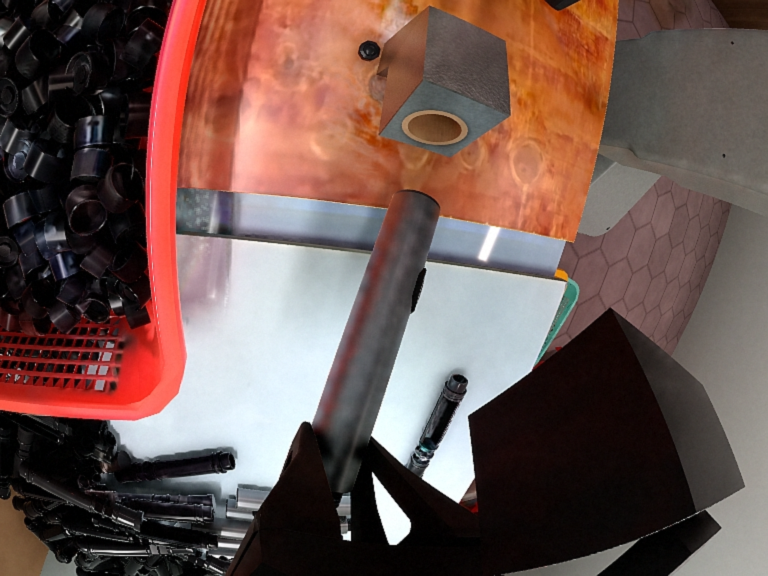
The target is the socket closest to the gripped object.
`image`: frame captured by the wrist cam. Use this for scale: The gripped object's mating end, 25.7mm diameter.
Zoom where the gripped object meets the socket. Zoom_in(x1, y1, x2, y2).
zoom_in(270, 40, 590, 360)
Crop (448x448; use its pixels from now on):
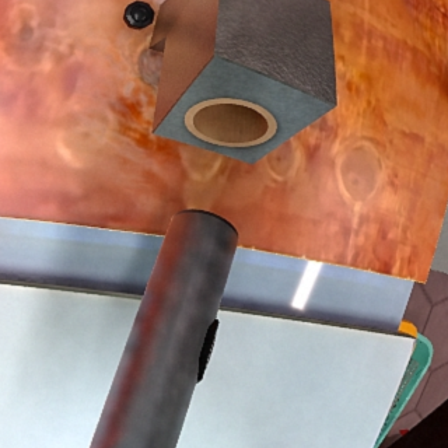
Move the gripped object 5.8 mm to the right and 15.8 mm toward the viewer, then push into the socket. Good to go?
No. Tilt the gripped object's rear end 10° to the right and 13° away from the viewer, pivoting on its leading end. Then make that move, and slide it straight in.
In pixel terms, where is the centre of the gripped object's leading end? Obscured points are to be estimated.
(205, 230)
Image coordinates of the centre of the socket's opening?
(230, 124)
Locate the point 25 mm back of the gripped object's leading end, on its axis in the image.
(185, 289)
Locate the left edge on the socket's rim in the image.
(192, 121)
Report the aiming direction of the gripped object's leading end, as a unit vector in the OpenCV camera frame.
[0.31, -0.91, 0.28]
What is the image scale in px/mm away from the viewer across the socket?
1.4
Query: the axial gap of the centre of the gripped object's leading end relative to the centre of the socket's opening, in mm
36.5
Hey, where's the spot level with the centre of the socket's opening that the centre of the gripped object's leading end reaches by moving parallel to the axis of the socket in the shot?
(213, 143)
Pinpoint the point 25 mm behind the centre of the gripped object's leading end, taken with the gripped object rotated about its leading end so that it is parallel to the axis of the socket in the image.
(198, 296)
